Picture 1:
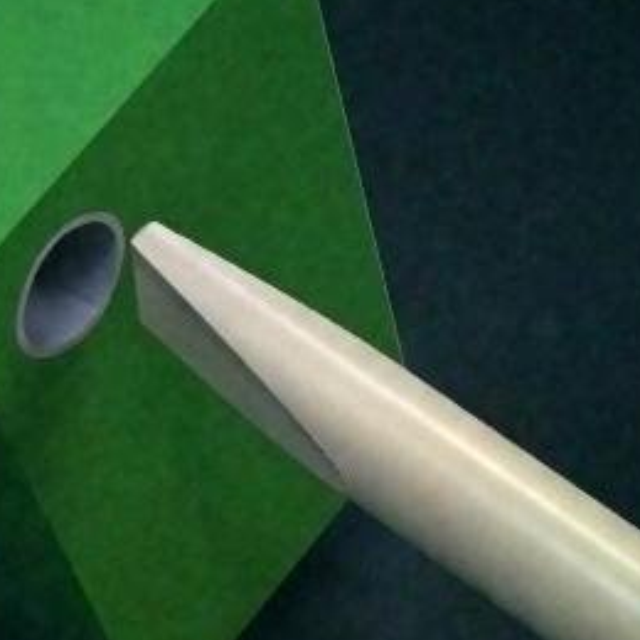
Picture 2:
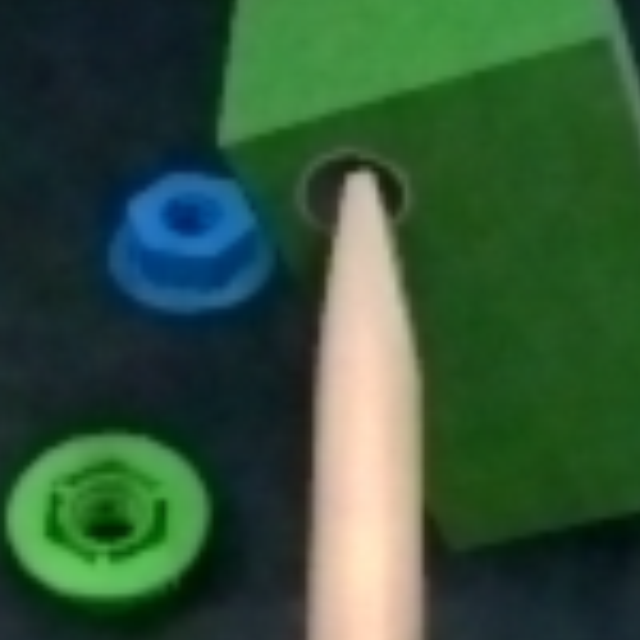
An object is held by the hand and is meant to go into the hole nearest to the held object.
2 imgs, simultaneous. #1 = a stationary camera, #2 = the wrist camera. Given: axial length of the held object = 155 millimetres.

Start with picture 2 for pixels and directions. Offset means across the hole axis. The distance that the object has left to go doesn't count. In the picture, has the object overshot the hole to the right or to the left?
It has overshot to the right.

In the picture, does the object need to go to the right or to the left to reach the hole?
It needs to go to the left.

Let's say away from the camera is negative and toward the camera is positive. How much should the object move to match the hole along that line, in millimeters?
-5 mm

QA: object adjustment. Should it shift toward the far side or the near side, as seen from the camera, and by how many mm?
Far side, 5 mm

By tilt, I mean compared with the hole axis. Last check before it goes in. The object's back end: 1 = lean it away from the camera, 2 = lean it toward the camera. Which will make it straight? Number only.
2
